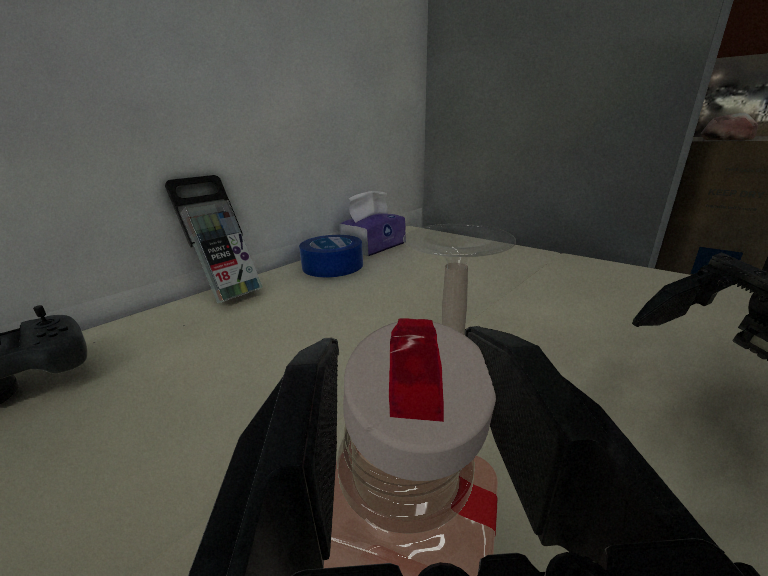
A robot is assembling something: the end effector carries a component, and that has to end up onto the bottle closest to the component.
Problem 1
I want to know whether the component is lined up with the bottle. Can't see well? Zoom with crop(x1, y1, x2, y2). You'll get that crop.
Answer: crop(300, 306, 570, 576)
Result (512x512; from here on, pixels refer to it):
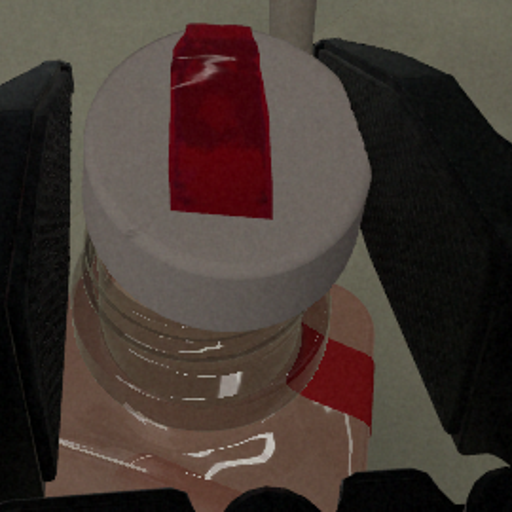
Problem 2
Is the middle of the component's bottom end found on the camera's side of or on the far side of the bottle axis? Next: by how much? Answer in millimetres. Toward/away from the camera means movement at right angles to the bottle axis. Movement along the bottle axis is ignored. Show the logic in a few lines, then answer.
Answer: Bottom at [220, 184], bottle at [198, 224]
Gap along the axis ≈ 8.4 mm
Pushed straight on, it lands at [220, 228]
Its miss has a component of 2.8 px towards the camera
Scale that way ≈ 4.98 px/mm
Offset = 2.8 / 4.98 = 0.6 mm
Final answer: camera's side, 0.6 mm
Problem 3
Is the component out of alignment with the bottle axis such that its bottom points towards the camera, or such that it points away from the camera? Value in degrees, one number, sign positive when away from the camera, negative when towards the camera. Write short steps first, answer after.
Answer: Bottom at [220, 184]
10 mm back along its center line: [224, 147]
If it were straight, that would be at [220, 129]
The difference has a component of 15.1 px towards the camera
At about 4.61 px/mm, that's 15.1 / 4.61 = 3.3 mm
Its top leans asin(3.3 / 10) = 19° that way, so its bottom points away from the camera
Final answer: 19
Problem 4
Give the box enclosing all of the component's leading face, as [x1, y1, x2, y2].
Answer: [83, 75, 359, 332]
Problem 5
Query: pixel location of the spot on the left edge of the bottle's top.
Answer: [84, 222]
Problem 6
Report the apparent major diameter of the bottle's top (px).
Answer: 234 px
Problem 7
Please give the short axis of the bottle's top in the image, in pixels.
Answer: 177 px
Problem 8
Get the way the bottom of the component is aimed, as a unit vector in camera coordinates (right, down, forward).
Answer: [0.01, 0.73, 0.68]
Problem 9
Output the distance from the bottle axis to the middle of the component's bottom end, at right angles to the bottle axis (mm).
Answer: 3.3 mm
